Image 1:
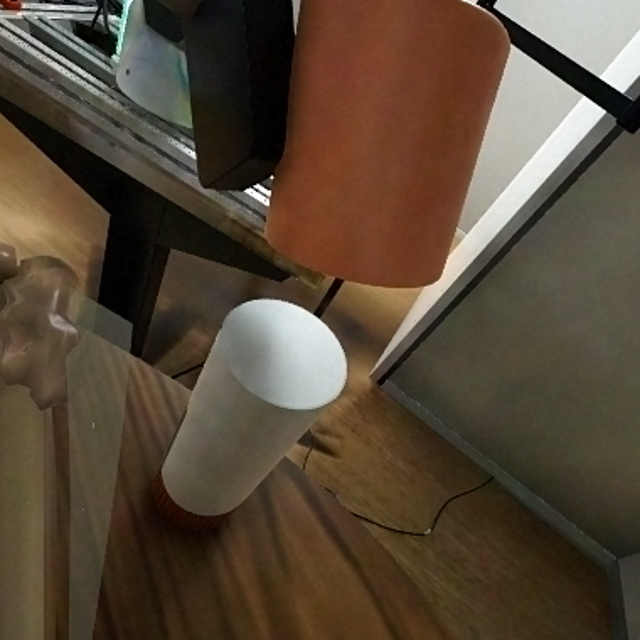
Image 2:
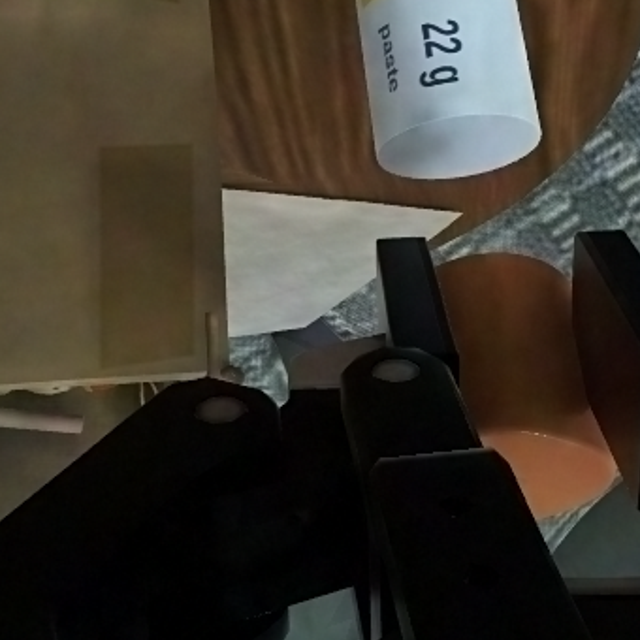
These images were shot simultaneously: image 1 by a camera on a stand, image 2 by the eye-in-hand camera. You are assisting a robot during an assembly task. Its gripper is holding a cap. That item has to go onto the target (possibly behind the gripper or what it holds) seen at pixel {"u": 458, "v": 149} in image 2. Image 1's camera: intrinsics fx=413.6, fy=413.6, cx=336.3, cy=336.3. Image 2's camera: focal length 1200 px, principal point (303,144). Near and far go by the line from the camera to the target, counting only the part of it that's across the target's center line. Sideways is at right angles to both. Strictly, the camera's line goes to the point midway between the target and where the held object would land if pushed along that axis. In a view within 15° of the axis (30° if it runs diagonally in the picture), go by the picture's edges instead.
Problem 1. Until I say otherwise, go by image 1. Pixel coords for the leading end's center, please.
(353,250)

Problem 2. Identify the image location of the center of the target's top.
(287,349)

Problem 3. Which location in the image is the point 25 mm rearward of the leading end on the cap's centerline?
(400,62)

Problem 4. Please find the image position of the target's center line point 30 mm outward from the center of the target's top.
(363,232)

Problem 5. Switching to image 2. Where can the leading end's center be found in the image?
(484,309)

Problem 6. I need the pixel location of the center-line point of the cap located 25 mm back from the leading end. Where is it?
(508,452)

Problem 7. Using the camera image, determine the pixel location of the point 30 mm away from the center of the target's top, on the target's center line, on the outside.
(487,329)

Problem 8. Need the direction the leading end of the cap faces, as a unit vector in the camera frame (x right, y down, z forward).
[-0.03, -0.71, 0.71]

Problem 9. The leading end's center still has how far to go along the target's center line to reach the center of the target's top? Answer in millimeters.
26.7 mm

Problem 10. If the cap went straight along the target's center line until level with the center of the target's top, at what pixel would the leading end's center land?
(458,149)

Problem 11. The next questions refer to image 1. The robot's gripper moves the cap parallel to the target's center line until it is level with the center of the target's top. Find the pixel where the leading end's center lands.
(288,350)

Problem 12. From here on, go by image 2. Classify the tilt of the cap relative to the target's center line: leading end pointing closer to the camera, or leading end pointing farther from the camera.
Farther

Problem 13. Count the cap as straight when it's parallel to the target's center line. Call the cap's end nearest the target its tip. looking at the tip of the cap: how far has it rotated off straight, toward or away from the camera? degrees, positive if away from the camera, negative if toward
+23°

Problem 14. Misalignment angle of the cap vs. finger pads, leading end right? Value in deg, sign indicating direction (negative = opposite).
0

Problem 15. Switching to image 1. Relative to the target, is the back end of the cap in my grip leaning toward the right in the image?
No
